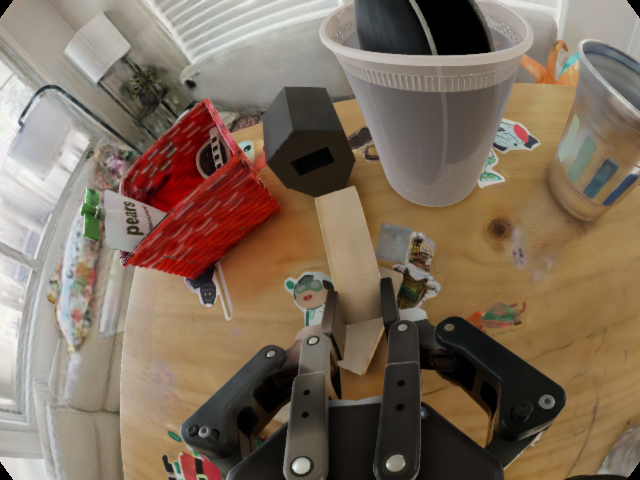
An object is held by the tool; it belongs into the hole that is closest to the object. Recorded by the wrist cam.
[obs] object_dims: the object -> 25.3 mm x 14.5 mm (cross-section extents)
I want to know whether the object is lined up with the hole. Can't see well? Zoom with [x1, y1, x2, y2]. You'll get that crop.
[190, 110, 480, 400]
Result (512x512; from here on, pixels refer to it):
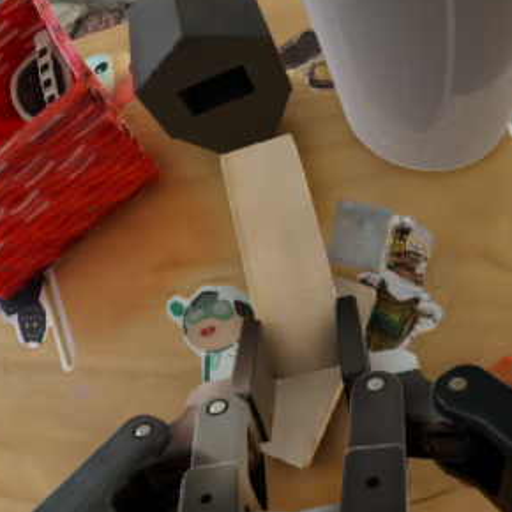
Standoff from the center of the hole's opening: 32 mm
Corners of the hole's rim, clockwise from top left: x=176, y=92, x=242, y=64, x=256, y=91, x=193, y=116
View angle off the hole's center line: 46 degrees
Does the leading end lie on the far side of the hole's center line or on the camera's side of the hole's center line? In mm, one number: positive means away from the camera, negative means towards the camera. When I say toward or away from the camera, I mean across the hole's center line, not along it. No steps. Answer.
2
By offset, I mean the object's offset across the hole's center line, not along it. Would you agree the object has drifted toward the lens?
No
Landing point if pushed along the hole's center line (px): x=240, y=88
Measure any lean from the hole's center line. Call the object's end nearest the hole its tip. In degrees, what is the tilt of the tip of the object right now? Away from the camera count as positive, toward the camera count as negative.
-12°
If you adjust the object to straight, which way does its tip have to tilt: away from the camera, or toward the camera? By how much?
Away from the camera, 12 degrees
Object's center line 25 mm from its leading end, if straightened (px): x=276, y=212
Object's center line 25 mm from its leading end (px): x=276, y=218
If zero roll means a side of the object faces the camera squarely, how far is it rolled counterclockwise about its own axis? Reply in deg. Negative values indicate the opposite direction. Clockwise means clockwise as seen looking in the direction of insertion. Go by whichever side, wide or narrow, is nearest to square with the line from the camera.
7
